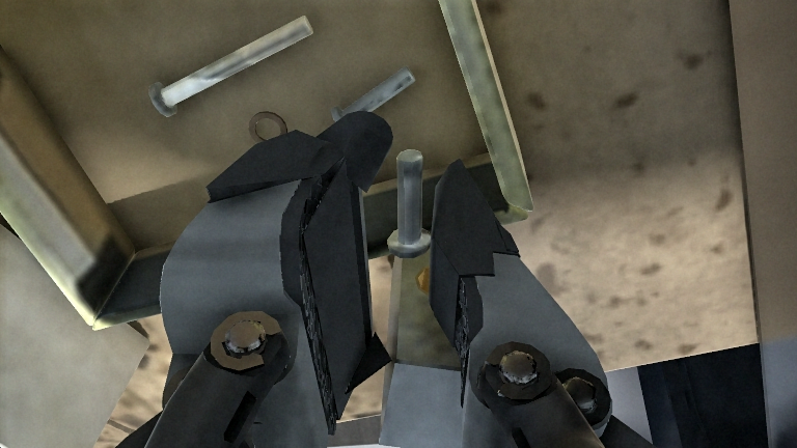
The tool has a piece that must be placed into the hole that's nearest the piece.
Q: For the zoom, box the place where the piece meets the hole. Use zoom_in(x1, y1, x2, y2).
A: zoom_in(290, 120, 500, 330)
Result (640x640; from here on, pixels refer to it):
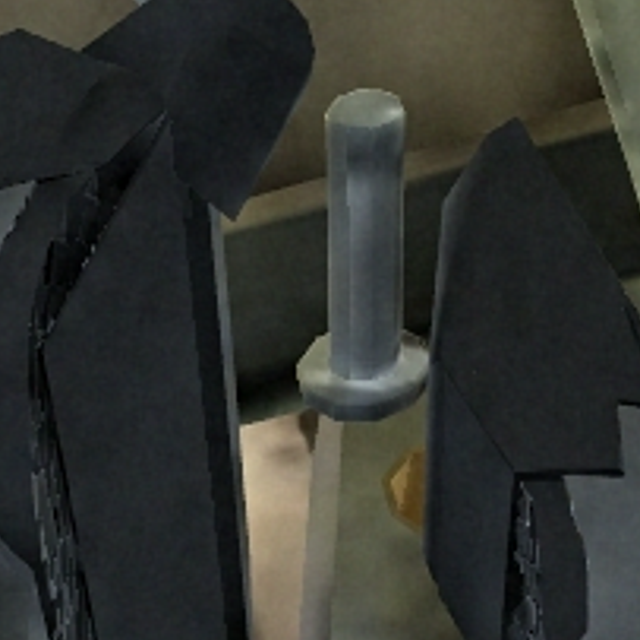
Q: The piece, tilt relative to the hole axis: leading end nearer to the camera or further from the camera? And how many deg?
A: 7° further
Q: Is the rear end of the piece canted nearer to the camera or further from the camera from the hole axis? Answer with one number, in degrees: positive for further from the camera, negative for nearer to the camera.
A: -7
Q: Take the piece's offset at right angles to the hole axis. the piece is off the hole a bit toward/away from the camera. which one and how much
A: toward, 3.9 mm
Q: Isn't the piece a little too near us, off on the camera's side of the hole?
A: Yes
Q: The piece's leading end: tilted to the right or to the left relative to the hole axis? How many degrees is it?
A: 8° right
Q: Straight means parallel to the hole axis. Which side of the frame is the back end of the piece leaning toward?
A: Left
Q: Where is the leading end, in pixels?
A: (365, 381)
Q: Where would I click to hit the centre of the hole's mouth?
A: (472, 492)
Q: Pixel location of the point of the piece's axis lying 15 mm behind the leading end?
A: (365, 208)
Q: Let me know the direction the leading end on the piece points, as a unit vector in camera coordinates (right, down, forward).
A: [0.01, 0.78, 0.63]
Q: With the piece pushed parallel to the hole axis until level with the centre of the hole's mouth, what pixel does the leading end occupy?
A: (343, 497)
